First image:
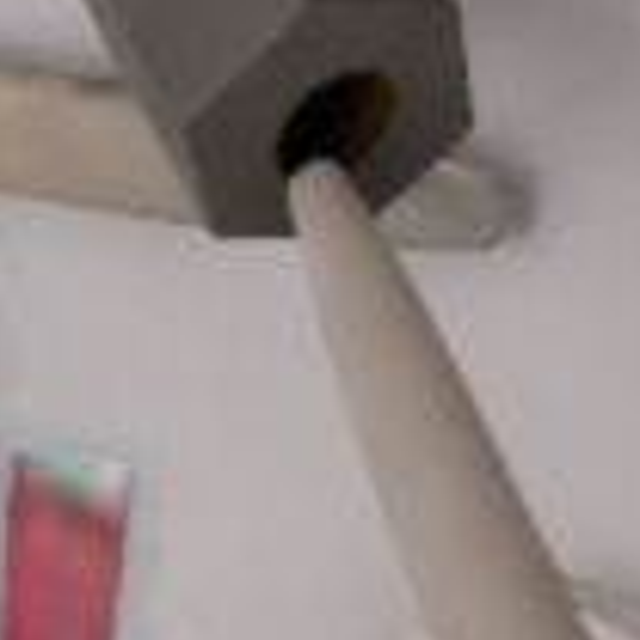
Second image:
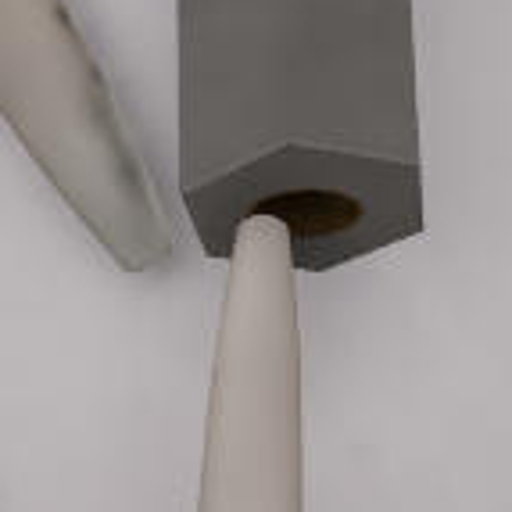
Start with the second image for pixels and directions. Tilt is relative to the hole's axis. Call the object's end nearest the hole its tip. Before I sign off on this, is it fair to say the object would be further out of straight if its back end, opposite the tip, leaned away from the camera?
No

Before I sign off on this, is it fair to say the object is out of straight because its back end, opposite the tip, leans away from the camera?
No

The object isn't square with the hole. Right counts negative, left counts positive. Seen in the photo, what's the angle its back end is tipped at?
3°

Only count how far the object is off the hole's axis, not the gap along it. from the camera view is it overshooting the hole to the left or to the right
to the left
